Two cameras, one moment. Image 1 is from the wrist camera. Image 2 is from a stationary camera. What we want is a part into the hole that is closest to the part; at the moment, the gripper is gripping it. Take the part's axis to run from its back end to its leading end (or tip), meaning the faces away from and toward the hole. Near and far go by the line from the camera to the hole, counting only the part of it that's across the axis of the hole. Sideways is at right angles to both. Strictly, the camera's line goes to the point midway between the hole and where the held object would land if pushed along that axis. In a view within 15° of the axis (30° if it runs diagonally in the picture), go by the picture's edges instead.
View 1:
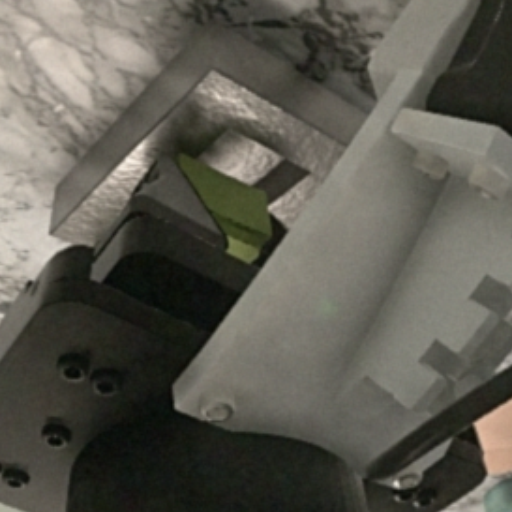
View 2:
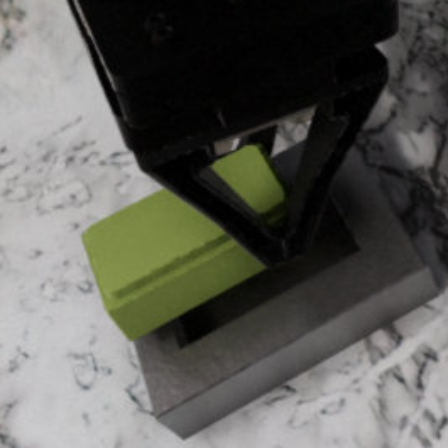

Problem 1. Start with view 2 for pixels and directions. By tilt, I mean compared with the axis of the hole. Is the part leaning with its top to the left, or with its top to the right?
Top to the right
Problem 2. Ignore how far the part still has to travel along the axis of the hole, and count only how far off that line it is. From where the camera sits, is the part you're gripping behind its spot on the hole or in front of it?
Behind
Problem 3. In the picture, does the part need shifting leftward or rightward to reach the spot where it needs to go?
It needs shifting rightward.
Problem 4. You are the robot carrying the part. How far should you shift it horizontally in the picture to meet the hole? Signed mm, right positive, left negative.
+11.0 mm
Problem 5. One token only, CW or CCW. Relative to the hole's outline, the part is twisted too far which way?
CCW
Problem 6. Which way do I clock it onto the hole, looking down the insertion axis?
Clockwise
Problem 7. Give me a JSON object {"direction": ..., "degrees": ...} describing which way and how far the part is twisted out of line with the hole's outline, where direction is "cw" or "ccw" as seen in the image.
{"direction": "ccw", "degrees": 3.1}
